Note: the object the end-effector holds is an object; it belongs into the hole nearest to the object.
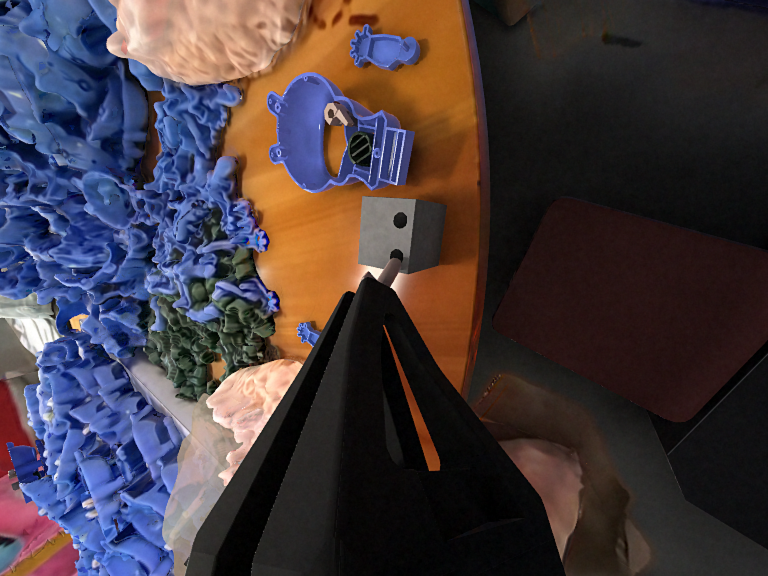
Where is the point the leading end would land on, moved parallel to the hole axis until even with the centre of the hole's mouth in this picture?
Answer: (398, 263)
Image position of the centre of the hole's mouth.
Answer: (396, 256)
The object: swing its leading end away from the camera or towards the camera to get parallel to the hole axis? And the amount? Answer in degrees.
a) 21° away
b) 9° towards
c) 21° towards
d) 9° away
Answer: b
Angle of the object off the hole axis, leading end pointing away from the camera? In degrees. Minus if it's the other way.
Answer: 9
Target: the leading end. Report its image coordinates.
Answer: (395, 263)
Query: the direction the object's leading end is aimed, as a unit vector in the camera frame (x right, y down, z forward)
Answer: [0.30, -0.52, 0.80]
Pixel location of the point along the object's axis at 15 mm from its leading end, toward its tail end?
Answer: (385, 279)
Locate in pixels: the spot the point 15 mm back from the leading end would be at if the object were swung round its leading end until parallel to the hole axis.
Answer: (377, 267)
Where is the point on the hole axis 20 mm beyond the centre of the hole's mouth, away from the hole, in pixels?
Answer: (372, 260)
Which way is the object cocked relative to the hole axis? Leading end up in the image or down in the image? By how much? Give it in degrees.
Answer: up, 22°
